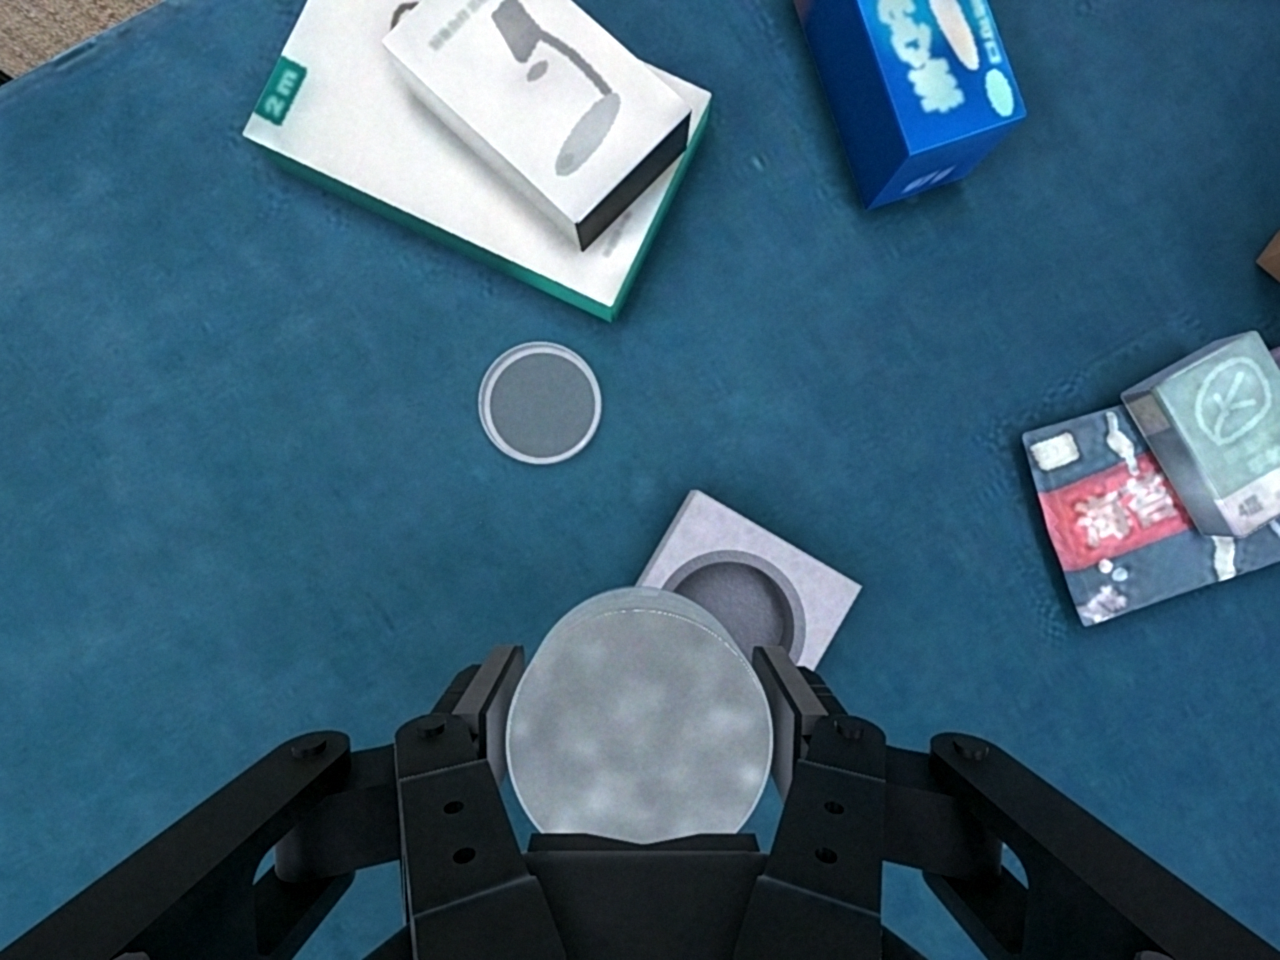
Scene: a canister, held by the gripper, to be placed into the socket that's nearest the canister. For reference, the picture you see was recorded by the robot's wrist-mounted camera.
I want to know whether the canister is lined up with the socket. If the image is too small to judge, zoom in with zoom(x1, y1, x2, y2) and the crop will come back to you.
zoom(400, 360, 990, 950)
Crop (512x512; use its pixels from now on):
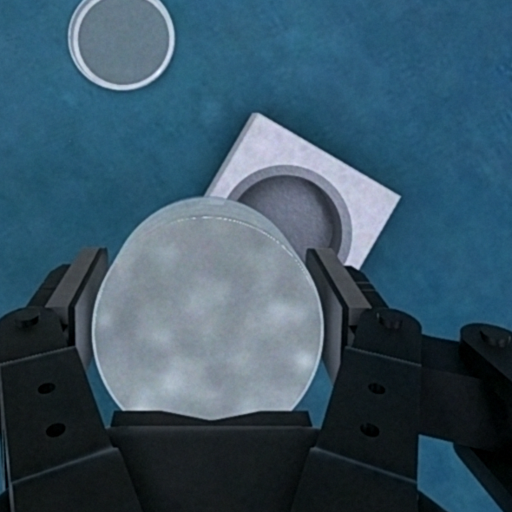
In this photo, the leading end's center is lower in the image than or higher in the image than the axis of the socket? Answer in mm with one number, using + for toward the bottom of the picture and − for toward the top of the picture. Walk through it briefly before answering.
Leading end at (206, 287), socket at (284, 232)
Gap along the axis ≈ 97.4 mm
Pushed straight in, it lands at (207, 219)
Its miss has a component of 12.8 px toward the top of the picture
Scale that way ≈ 2.0 px/mm
Offset = 12.8 / 2.0 = 6.4 mm
Answer: -6.4
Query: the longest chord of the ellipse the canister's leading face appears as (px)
184
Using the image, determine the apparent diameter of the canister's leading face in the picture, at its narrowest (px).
181
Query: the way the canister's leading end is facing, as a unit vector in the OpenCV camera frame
[-0.02, 0.02, 1.00]
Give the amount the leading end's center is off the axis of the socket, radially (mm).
39.5
